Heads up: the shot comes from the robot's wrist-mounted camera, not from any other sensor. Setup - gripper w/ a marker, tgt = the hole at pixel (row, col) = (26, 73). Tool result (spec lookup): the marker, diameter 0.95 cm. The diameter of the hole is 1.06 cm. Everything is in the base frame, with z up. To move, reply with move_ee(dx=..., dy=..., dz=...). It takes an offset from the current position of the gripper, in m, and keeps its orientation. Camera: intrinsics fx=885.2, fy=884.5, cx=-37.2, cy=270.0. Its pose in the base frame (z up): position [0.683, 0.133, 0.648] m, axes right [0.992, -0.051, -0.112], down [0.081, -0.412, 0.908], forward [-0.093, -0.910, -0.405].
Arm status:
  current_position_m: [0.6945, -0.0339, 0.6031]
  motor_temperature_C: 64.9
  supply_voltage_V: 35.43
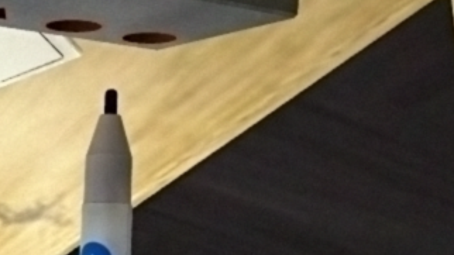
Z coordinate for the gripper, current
0.6031 m
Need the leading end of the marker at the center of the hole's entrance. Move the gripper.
move_ee(dx=-0.0081, dy=0.0051, dz=-0.0102)
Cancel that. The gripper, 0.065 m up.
move_ee(dx=0.0000, dy=0.0000, dz=0.0650)
